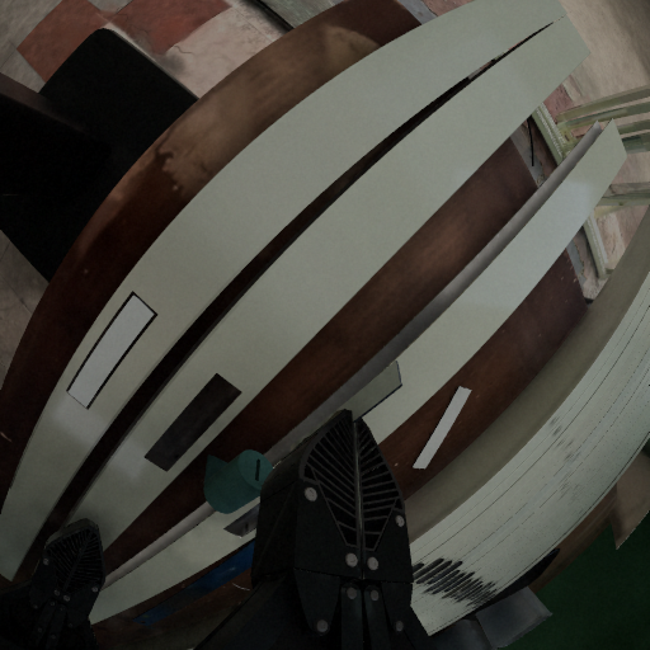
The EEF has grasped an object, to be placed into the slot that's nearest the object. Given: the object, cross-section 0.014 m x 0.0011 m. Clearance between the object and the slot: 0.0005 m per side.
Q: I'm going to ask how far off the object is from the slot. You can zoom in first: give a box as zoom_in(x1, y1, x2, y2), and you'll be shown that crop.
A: zoom_in(200, 400, 330, 530)
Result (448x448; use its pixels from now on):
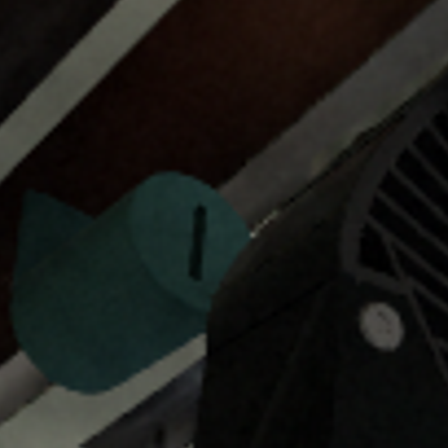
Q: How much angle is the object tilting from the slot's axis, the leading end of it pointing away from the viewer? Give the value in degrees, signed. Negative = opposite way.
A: 12
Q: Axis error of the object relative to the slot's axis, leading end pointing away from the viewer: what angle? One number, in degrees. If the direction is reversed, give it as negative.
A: 12
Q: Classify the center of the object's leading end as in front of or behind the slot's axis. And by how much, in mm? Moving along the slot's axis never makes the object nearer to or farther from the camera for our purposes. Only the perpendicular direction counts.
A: Behind, 1 mm
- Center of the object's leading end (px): [309, 198]
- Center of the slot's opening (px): [197, 241]
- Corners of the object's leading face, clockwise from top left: [311, 159], [317, 161], [308, 239], [301, 236]
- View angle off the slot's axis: 49°
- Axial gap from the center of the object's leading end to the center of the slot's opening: 22 mm
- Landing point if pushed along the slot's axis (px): [220, 261]
